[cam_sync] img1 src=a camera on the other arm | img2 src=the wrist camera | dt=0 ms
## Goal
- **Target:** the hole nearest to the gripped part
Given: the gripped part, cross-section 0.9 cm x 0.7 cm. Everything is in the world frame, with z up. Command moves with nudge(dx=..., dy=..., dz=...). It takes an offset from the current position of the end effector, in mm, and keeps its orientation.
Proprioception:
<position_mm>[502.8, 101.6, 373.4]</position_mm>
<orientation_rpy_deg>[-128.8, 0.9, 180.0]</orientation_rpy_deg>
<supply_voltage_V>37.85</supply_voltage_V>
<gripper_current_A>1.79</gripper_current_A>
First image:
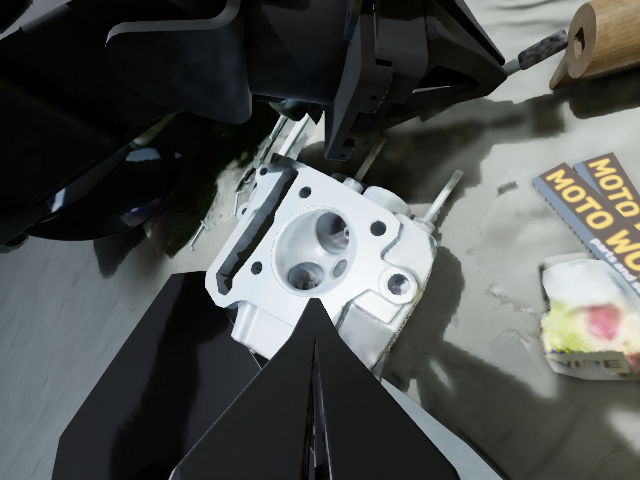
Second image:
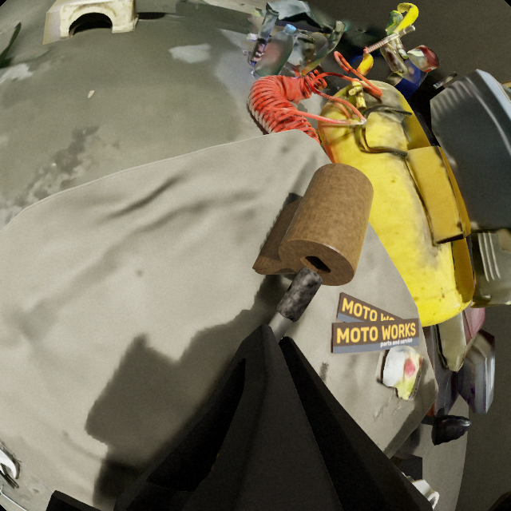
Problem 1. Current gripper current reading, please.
1.79 A
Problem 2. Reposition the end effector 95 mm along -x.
nudge(dx=-95.0, dy=0.0, dz=0.0)
